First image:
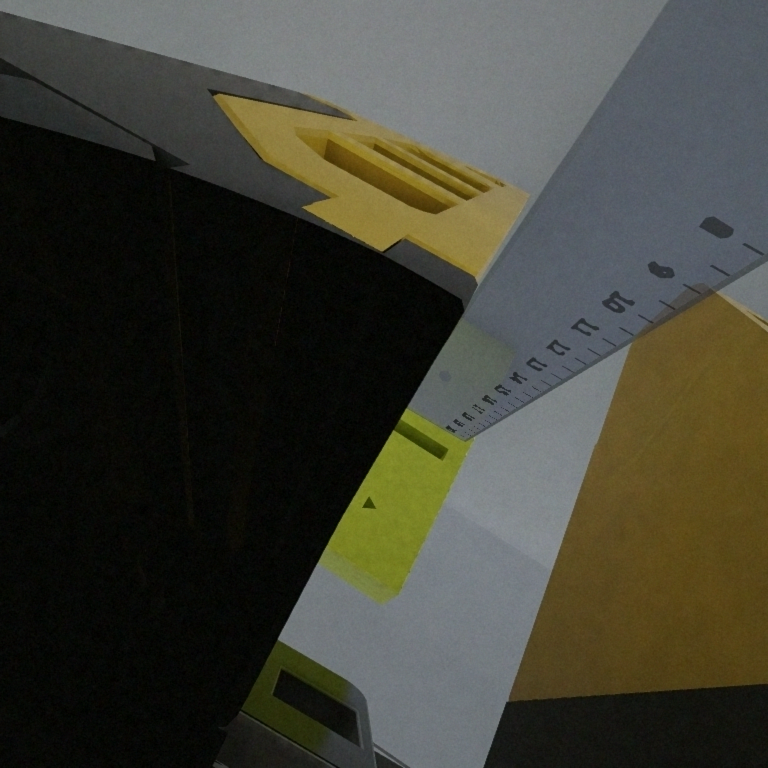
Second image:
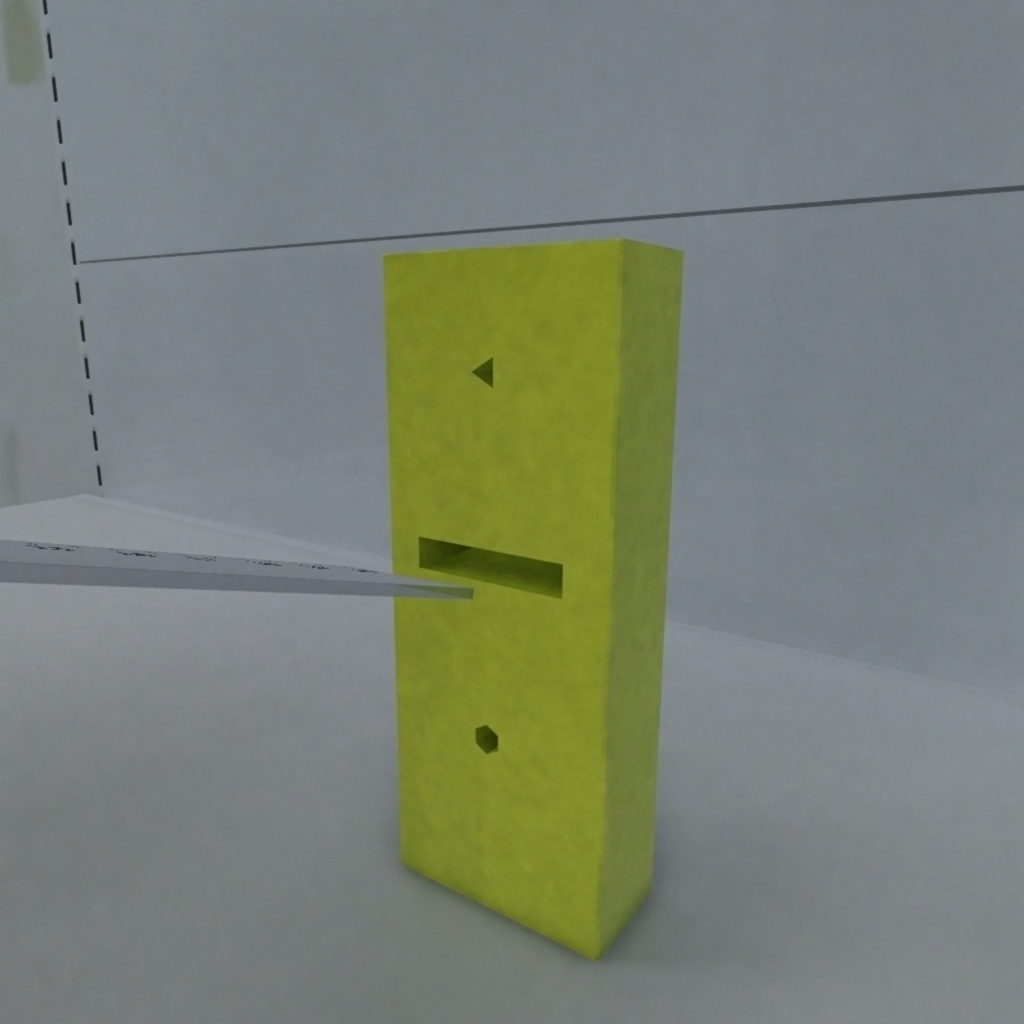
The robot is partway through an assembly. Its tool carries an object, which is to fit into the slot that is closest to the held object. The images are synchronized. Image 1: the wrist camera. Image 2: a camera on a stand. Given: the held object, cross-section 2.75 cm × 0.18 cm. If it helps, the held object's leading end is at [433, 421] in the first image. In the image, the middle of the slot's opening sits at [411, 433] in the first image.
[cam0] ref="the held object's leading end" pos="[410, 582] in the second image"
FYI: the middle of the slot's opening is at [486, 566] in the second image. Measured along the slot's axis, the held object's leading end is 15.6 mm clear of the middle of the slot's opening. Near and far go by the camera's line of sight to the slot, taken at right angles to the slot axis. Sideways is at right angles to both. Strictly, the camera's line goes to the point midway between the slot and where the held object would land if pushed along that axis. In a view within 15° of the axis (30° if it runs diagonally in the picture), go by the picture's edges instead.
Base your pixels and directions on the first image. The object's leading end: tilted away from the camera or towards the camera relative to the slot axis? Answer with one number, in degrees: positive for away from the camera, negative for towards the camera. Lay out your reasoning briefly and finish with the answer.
If it were straight, the object would be seen about 35° from end-on
It's seen about 19° from end-on
Its tail end leans 35 - 19 = 16° towards the camera, so its leading end points away from the camera
=> 16
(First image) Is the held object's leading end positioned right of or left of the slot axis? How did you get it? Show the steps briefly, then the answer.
Leading end at [433, 421], slot at [411, 433]
Gap along the axis ≈ 15.6 mm
Pushed straight in, it lands at [420, 439]
Its miss has a component of 11.0 px right
Scale that way ≈ 2.55 px/mm
Offset = 11.0 / 2.55 = 4.3 mm
=> Right
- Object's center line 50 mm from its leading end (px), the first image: [476, 381]
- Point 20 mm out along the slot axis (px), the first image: [428, 409]
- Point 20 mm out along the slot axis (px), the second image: [412, 595]
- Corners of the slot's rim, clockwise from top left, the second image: [418, 536], [563, 564], [562, 599], [419, 567]
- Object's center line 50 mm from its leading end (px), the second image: [121, 565]
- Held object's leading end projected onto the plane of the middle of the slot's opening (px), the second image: [467, 560]
